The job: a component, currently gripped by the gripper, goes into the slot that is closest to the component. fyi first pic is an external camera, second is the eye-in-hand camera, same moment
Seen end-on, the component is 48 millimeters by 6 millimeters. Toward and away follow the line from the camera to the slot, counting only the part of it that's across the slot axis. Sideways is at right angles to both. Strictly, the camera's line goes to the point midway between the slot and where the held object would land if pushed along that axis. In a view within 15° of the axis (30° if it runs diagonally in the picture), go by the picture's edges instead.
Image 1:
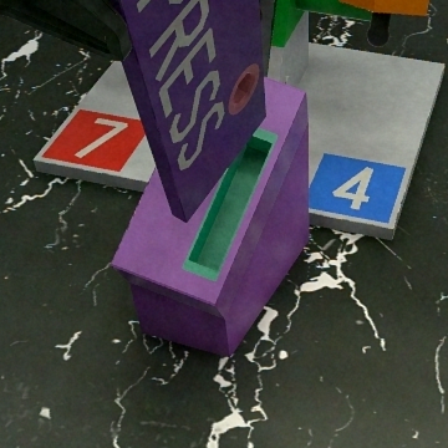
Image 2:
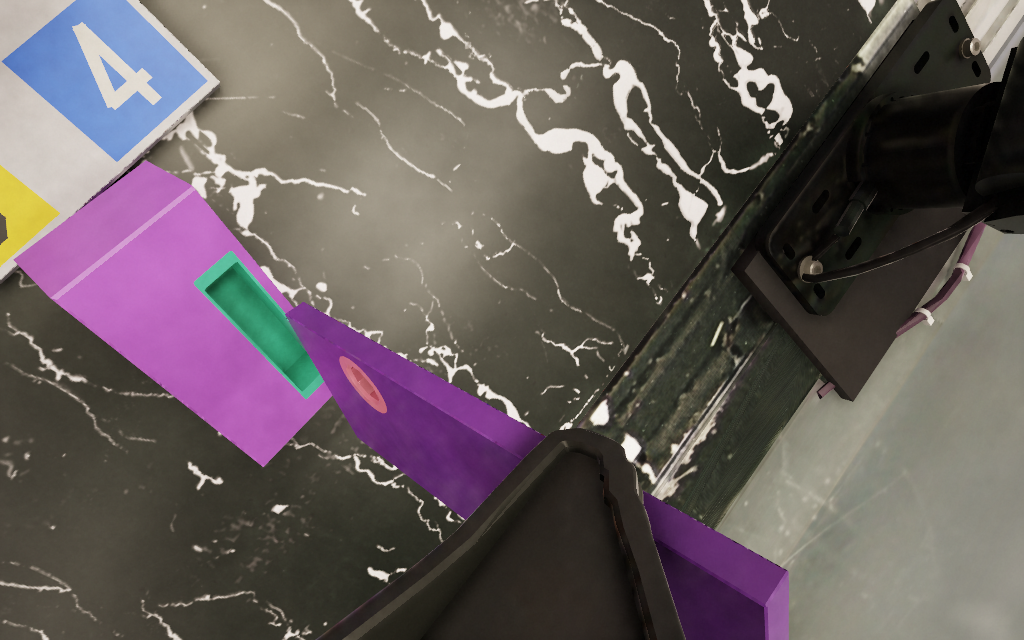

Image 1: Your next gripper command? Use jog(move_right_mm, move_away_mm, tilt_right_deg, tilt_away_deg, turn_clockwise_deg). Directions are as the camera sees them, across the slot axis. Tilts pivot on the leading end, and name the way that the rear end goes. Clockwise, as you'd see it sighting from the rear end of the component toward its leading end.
jog(-1.2, -1.4, -5, -7, -10)
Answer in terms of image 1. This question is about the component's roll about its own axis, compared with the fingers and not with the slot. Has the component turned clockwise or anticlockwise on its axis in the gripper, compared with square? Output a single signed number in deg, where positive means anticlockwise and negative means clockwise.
-1
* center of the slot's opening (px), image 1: (230, 200)
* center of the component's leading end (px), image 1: (220, 164)
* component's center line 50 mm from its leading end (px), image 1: (204, 77)
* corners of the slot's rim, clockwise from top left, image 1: (243, 132), (272, 143), (217, 271), (187, 259)
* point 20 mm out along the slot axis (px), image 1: (223, 182)
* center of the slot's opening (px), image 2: (272, 332)
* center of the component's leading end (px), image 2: (332, 374)
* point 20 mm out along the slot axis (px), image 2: (308, 358)
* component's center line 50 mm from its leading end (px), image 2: (441, 447)
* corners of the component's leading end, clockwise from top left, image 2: (284, 314), (303, 301), (372, 424), (357, 437)
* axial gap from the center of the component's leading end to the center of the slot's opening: 33.6 mm
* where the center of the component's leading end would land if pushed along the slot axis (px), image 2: (269, 329)
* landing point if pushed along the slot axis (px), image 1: (232, 196)
